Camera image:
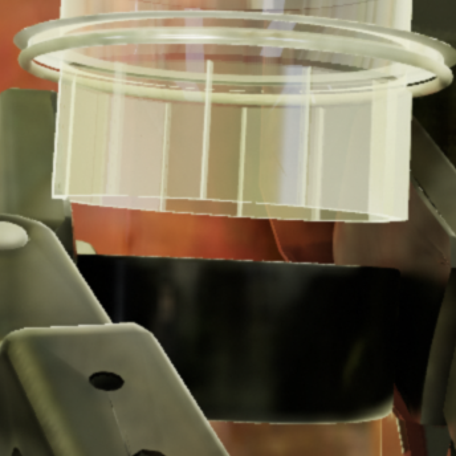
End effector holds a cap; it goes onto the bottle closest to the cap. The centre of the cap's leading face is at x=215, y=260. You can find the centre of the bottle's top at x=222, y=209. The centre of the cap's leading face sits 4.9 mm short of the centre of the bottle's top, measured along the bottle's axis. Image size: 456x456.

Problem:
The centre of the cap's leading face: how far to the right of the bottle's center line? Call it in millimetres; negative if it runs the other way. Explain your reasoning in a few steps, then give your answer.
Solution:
Leading end at x=215, y=260, bottle at x=222, y=209
Gap along the axis ≈ 4.9 mm
Pushed straight on, it lands at x=217, y=217
Its miss has a component of 4.5 px to the left
Scale that way ≈ 9.49 px/mm
Offset = 4.5 / 9.49 = 0.5 mm
So: -0.5
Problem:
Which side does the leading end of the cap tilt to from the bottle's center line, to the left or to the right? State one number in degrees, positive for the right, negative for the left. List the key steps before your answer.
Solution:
Leading end at x=215, y=260
10 mm back along its center line: x=212, y=349
If it were straight, that would be at x=210, y=349
The difference has a component of 2.0 px to the right
At about 8.96 px/mm, that's 2.0 / 8.96 = 0.2 mm
Its rear end leans asin(0.2 / 10) = 1° that way, so its leading end points to the left
So: -1
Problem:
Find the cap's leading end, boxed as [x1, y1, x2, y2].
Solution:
[38, 251, 399, 268]
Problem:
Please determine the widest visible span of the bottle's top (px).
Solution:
352 px
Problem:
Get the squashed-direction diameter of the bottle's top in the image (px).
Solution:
17 px
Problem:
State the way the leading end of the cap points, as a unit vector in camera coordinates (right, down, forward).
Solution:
[0.05, -0.99, 0.13]
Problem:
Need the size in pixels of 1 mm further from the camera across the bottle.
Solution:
0.5
